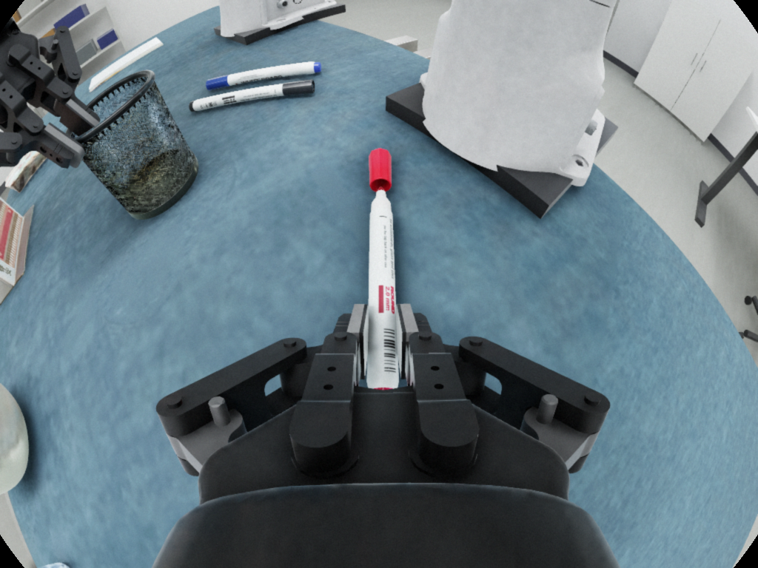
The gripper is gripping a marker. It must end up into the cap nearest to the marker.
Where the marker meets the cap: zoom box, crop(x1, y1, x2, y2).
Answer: crop(330, 130, 430, 230)
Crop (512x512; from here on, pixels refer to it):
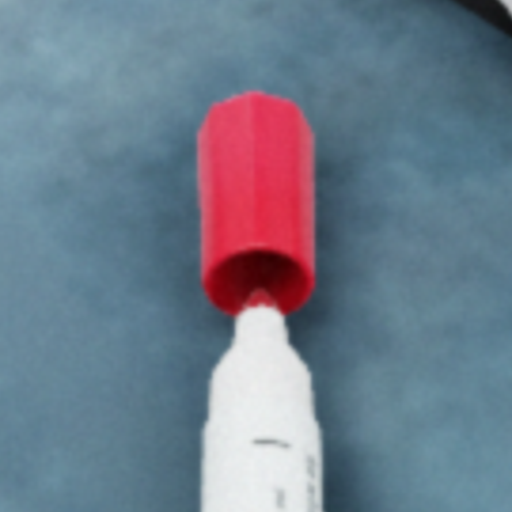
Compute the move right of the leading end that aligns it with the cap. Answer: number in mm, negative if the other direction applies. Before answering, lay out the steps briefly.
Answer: Leading end at [260, 293], cap at [258, 284]
Gap along the axis ≈ 1.8 mm
Pushed straight in, it lands at [259, 284]
Its miss has a component of 1.0 px right
Scale that way ≈ 7.34 px/mm
Offset = 1.0 / 7.34 = 0.1 mm
Answer: -0.1
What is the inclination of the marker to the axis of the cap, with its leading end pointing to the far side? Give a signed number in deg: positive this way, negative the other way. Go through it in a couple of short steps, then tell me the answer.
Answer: Leading end at [260, 293]
30 mm back along its center line: [262, 456]
If it were straight, that would be at [264, 468]
The difference has a component of 10.9 px to the near side
At about 4.79 px/mm, that's 10.9 / 4.79 = 2.3 mm
Its back end leans asin(2.3 / 30) = 4° that way, so its leading end points to the far side
Answer: 4
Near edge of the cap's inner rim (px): [257, 250]
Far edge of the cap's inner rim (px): [259, 316]
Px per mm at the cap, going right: 7.3
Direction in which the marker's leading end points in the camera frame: [0.00, -0.87, 0.49]
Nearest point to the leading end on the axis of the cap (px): [259, 293]
